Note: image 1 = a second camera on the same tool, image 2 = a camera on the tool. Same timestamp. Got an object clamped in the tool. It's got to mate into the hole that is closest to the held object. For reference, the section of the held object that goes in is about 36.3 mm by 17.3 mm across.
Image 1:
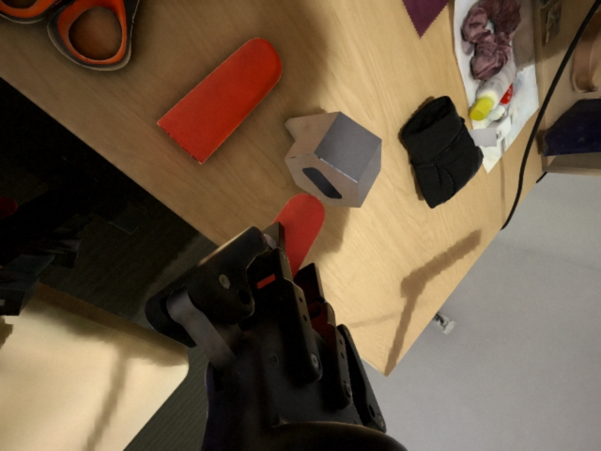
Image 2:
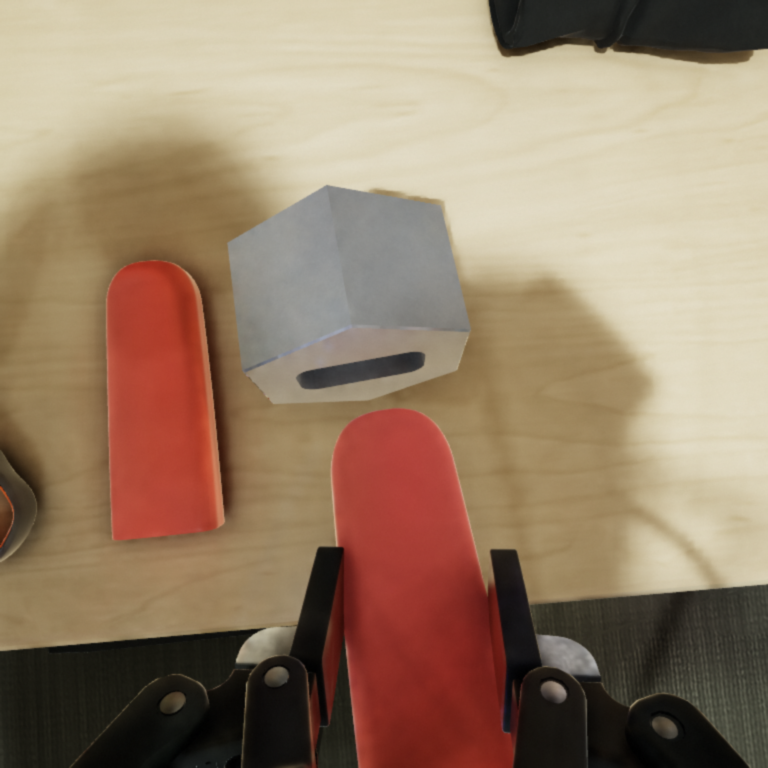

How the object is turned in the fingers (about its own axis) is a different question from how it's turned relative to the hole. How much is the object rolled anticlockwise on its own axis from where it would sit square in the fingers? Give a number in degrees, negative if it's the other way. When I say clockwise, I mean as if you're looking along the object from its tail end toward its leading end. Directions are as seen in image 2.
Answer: -11
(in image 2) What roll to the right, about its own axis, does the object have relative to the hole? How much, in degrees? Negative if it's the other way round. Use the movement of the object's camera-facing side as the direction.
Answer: 8
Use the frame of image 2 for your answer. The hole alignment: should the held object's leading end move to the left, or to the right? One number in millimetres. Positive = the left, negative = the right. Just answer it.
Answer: 3.9
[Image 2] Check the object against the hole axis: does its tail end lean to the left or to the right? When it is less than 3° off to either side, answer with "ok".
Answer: ok
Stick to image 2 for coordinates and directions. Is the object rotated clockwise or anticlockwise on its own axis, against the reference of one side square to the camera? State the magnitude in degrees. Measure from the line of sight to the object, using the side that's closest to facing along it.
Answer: clockwise, 9°
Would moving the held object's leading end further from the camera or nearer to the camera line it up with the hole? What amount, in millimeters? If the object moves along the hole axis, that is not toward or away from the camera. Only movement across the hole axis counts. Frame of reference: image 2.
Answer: nearer, 3.3 mm
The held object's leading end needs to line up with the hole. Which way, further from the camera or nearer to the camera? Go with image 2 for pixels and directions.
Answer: nearer
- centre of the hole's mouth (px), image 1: (322, 184)
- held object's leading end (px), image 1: (314, 200)
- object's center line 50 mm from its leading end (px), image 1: (281, 252)
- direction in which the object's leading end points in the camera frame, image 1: [0.52, -0.82, 0.25]
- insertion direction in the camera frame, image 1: [0.49, -0.83, 0.25]
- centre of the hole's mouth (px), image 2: (361, 371)
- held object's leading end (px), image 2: (382, 413)
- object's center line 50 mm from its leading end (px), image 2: (410, 584)
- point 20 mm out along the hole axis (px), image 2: (373, 434)
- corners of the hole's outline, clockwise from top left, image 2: (292, 373), (426, 349), (423, 369), (304, 391)
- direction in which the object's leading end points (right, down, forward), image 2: [-0.16, -0.95, 0.25]
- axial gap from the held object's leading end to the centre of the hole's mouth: 13.3 mm
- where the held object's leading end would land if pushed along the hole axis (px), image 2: (374, 372)
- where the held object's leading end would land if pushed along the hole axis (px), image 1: (322, 187)
